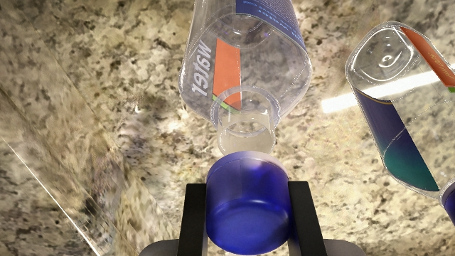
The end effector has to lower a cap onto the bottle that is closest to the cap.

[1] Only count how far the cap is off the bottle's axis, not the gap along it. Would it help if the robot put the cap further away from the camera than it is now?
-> Yes

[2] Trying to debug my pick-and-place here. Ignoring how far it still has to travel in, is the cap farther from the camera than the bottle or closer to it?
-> Closer

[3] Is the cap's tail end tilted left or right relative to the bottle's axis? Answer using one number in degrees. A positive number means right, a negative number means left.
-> +1
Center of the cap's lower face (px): [247, 181]
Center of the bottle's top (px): [246, 141]
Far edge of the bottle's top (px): [247, 163]
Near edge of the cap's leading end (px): [246, 150]
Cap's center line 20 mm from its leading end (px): [249, 224]
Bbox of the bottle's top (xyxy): [216, 117, 275, 163]
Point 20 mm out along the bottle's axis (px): [247, 173]
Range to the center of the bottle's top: 17.7 cm
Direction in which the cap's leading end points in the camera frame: [0.00, -0.60, 0.80]

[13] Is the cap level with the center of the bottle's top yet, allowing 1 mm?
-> No
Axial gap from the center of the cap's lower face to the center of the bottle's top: 27.1 mm
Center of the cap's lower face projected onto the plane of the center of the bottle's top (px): [245, 136]
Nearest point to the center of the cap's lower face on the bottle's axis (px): [248, 186]
